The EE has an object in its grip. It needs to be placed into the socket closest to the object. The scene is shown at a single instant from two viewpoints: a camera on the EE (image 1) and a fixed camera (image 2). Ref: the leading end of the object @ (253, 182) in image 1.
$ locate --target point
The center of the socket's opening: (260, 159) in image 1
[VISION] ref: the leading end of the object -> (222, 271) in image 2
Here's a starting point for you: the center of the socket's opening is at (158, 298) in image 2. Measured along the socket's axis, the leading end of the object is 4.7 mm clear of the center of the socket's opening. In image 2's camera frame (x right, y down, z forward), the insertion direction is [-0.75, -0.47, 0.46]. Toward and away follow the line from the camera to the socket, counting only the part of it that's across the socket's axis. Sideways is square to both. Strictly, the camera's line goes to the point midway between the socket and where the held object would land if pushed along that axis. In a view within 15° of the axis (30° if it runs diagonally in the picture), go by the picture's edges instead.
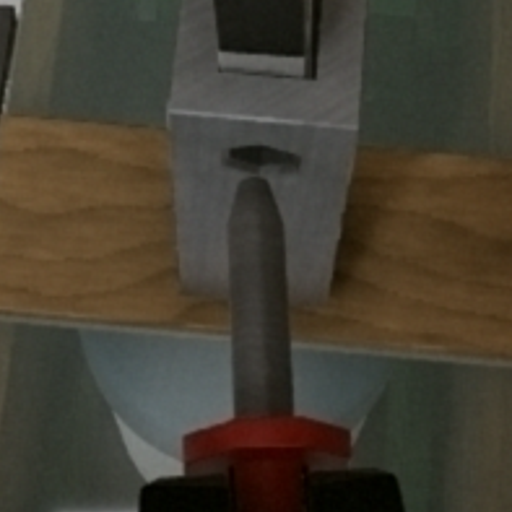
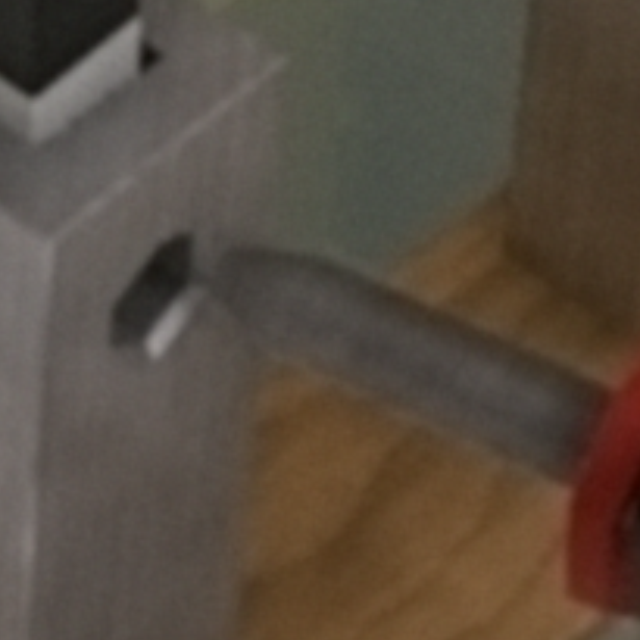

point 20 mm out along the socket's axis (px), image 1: (243, 342)
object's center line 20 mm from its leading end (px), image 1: (261, 369)
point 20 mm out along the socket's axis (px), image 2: (433, 483)
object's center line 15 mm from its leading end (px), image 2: (453, 376)
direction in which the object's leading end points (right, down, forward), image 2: [-0.83, -0.35, 0.43]
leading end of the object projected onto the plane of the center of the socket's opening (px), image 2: (158, 228)
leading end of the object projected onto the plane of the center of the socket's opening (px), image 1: (257, 139)
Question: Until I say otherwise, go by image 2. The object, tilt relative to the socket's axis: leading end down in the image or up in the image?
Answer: down
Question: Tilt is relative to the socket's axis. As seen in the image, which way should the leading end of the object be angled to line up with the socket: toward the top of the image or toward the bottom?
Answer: top
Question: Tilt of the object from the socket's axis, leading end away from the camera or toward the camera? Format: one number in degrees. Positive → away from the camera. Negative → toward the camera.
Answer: -1
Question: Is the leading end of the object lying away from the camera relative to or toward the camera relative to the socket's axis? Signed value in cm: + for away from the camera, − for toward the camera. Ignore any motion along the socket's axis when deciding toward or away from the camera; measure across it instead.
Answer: -0.51
